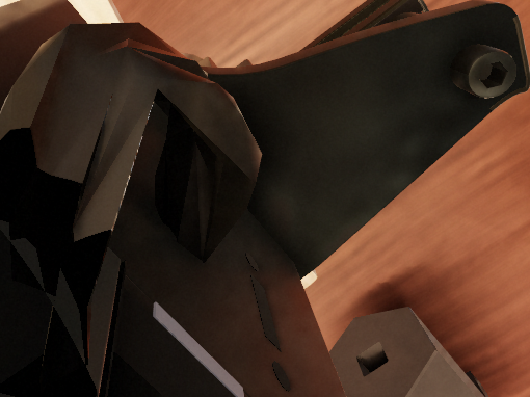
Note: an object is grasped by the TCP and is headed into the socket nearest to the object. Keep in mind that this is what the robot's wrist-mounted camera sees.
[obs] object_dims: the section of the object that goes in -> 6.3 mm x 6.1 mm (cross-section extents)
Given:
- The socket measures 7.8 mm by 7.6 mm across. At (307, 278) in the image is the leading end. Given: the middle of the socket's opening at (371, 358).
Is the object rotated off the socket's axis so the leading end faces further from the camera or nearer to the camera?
further
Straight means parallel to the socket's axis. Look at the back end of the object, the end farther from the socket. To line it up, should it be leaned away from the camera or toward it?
Away
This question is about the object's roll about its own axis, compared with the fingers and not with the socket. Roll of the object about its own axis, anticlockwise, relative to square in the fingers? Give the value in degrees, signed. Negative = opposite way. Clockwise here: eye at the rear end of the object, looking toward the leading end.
1
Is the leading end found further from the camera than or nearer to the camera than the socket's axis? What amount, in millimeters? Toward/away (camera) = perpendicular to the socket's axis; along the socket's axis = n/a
further, 6 mm
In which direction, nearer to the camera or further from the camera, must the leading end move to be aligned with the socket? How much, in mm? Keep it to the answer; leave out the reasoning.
nearer, 6 mm
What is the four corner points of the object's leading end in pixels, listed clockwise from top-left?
(295, 278), (313, 266), (319, 279), (301, 292)
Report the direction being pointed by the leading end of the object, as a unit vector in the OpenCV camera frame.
[0.64, 0.74, 0.21]
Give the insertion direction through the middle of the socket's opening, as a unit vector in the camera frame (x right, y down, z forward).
[0.64, 0.76, 0.08]
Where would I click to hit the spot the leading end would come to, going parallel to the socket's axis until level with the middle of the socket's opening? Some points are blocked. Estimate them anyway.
(363, 344)
